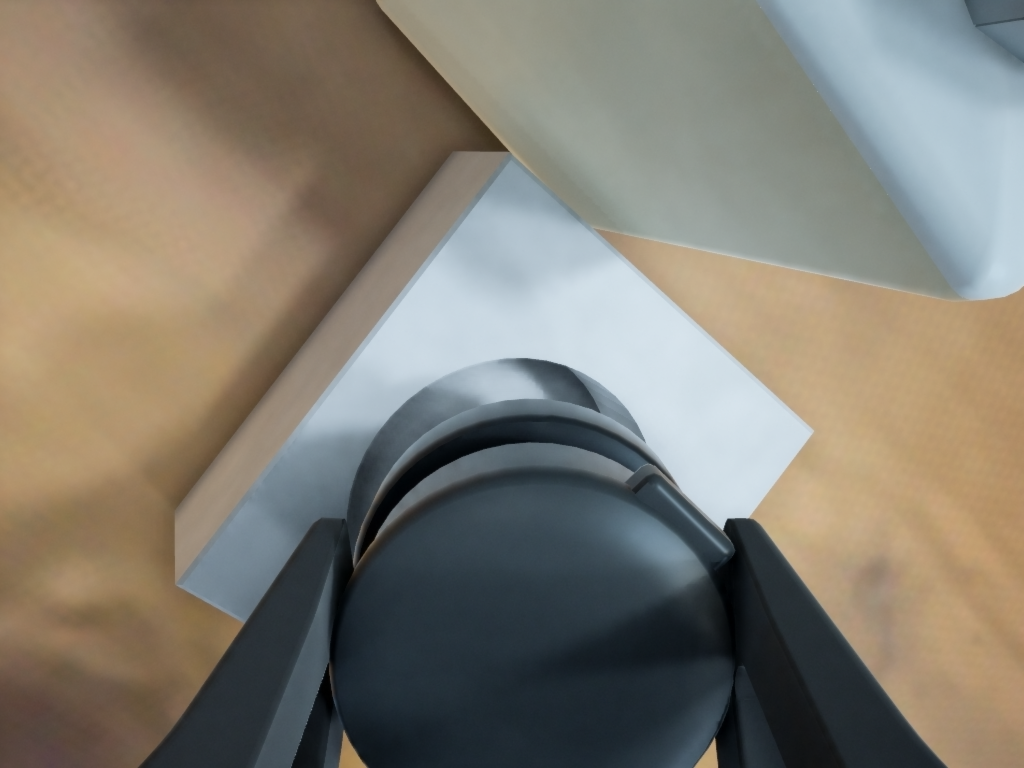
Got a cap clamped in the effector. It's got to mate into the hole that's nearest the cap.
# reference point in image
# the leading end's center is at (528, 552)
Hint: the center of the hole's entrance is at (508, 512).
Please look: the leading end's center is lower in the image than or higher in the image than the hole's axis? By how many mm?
Lower, 3 mm
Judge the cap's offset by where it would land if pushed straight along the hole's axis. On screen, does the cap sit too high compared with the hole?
No
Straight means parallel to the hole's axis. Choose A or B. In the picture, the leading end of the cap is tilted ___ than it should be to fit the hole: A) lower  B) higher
A
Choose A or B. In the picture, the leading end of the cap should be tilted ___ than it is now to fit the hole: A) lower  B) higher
B
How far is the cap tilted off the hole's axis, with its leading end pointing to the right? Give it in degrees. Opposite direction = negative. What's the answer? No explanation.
16
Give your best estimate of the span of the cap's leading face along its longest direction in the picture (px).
325 px
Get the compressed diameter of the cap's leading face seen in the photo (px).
299 px
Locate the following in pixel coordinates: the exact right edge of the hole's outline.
(654, 493)
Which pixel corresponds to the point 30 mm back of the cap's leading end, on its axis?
(545, 655)
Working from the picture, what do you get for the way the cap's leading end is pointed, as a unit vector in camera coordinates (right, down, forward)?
[-0.05, -0.19, 0.98]
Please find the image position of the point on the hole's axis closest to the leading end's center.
(524, 529)
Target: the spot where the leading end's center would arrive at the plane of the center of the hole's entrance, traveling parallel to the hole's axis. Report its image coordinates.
(512, 534)
